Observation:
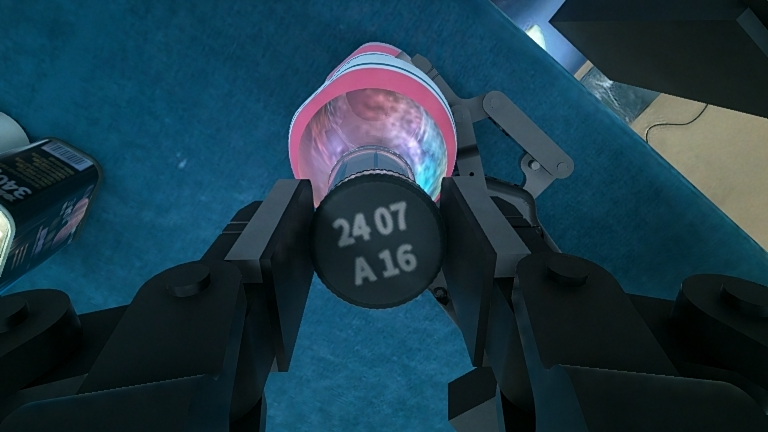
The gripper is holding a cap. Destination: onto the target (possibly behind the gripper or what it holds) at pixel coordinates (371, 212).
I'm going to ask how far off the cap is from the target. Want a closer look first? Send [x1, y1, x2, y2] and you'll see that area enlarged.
[290, 140, 500, 350]
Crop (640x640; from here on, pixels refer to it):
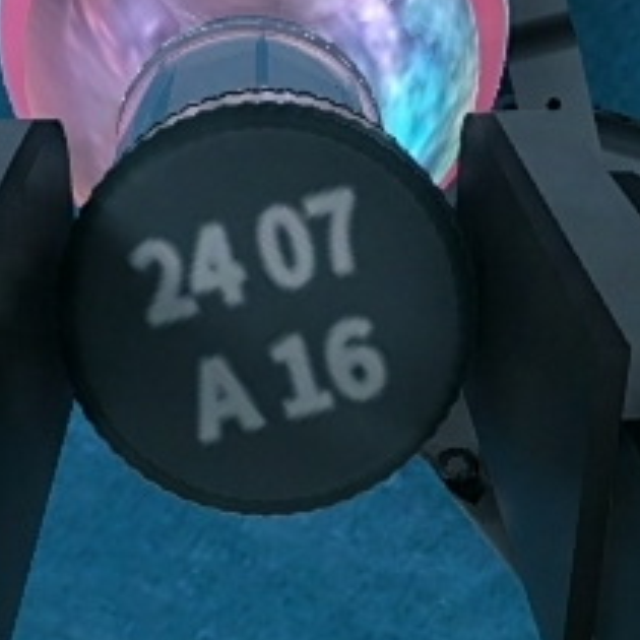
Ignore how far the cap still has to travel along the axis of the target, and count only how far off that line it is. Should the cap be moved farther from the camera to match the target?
No
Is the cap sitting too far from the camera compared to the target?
Yes
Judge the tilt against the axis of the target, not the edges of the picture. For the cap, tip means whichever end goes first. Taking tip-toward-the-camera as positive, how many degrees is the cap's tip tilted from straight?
-18 degrees
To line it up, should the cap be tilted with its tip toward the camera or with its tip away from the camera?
Tilt it 18° with its tip toward the camera.
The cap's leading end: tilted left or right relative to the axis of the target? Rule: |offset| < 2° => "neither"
neither
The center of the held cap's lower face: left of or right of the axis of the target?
Right
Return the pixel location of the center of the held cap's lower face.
(266, 270)
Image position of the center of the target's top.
(248, 220)
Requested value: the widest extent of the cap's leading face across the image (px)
366 px
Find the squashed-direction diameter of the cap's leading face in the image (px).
358 px
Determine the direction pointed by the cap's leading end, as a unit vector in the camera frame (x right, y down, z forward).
[-0.02, -0.15, 0.99]
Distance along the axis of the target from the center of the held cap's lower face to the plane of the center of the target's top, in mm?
5.6 mm
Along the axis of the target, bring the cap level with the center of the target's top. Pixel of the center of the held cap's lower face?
(266, 241)
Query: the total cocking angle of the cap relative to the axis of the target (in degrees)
18°
